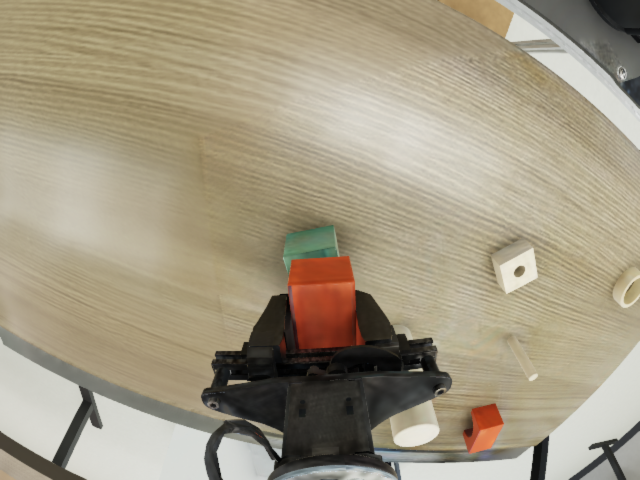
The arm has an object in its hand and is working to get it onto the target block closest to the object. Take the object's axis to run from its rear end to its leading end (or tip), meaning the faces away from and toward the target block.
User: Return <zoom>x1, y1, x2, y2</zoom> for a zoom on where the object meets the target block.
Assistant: <zoom>240, 190, 420, 370</zoom>
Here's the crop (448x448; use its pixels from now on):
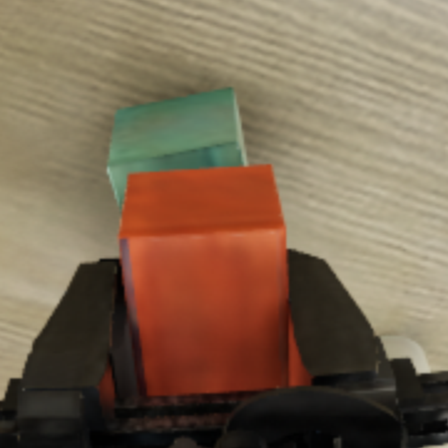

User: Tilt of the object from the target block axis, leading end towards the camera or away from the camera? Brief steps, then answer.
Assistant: Leading end at (209, 289)
20 mm back along its center line: (210, 337)
If it were straight, that would be at (210, 349)
The difference has a component of 10.8 px towards the camera
At about 3.53 px/mm, that's 10.8 / 3.53 = 3.1 mm
Its rear end leans asin(3.1 / 20) = 9° that way, so its leading end points away from the camera
Answer: away

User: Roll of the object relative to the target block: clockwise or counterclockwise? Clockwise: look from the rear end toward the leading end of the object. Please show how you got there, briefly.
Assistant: Across its leading end, its midline runs from (141, 293) to (277, 284)
Matched to the target block, that would run from (143, 302) to (276, 275)
So it's rolled about 9° clockwise
Answer: clockwise

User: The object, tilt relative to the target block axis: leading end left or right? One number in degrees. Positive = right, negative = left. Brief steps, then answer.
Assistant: Leading end at (209, 289)
20 mm back along its center line: (210, 337)
If it were straight, that would be at (210, 349)
The difference has a component of 0.3 px right
At about 4.84 px/mm, that's 0.3 / 4.84 = 0.1 mm
Its rear end leans asin(0.1 / 20) = 0° that way
Answer: 0
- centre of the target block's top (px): (200, 260)
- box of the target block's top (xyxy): [104, 140, 284, 359]
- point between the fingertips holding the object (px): (209, 302)
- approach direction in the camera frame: [-0.01, -0.46, 0.89]
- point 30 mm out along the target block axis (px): (201, 344)
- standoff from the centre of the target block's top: 11.7 mm
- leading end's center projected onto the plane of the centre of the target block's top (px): (208, 258)
